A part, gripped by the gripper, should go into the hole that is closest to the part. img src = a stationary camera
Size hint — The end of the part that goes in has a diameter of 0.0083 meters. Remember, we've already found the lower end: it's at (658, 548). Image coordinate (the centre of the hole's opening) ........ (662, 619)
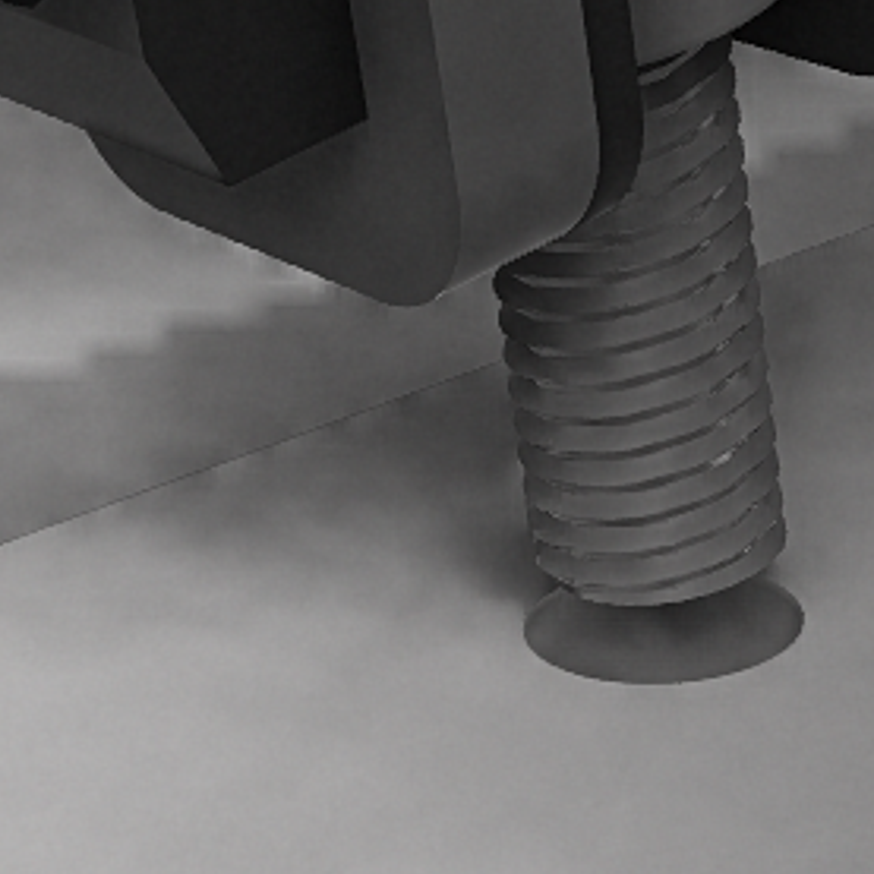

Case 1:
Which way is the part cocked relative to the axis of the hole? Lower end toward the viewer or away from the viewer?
away
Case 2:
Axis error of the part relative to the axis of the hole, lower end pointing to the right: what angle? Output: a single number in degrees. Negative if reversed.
+6.2
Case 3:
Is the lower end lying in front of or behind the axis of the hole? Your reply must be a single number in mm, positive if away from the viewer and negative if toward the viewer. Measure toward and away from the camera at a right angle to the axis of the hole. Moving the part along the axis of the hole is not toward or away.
0
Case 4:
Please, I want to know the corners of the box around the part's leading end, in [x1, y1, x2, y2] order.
[535, 488, 786, 610]
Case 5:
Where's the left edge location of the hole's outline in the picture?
(525, 625)
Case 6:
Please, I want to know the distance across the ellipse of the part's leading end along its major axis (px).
254
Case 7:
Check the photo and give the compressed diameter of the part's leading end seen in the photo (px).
115
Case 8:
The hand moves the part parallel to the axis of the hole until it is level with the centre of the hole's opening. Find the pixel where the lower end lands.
(658, 614)
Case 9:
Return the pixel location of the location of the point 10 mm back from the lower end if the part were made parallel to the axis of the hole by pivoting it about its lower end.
(659, 278)
